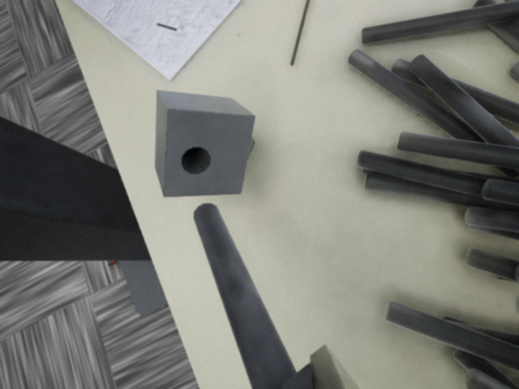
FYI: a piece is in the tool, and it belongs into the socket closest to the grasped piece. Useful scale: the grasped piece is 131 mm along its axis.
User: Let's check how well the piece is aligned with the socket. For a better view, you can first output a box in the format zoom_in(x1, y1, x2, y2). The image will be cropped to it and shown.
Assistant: zoom_in(140, 110, 320, 290)
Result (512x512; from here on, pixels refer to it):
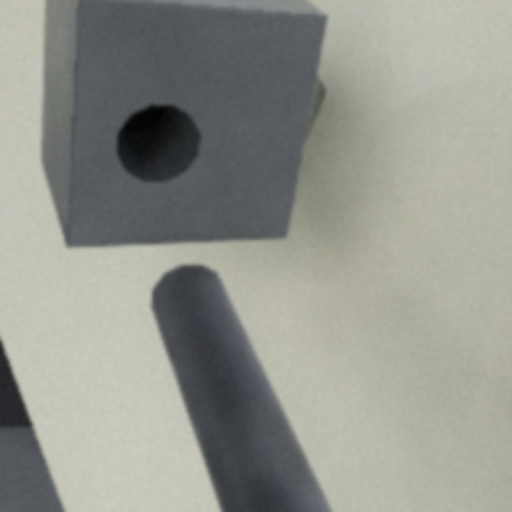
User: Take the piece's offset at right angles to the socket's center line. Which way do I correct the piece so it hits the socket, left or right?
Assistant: right
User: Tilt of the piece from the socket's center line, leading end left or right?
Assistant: Right
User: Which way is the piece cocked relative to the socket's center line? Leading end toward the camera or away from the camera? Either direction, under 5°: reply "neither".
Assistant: neither
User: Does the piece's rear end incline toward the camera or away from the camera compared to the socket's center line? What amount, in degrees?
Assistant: Toward, 1°
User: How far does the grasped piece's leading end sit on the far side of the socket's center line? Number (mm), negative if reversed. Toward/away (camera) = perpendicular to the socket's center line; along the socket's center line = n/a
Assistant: 14
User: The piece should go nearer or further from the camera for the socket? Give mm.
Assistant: Nearer, 14 mm.
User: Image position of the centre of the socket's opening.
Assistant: [159, 144]
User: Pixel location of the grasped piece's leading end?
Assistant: [185, 290]
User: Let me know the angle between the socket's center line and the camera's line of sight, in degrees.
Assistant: 27°
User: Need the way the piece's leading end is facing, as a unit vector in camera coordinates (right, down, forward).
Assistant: [-0.37, -0.50, 0.78]
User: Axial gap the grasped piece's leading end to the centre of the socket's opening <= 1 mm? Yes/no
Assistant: No
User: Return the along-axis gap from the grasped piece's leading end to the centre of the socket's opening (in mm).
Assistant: 18 mm
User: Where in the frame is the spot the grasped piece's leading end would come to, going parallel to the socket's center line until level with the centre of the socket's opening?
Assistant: [157, 230]
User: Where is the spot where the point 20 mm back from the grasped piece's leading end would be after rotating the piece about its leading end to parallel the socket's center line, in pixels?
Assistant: [224, 372]
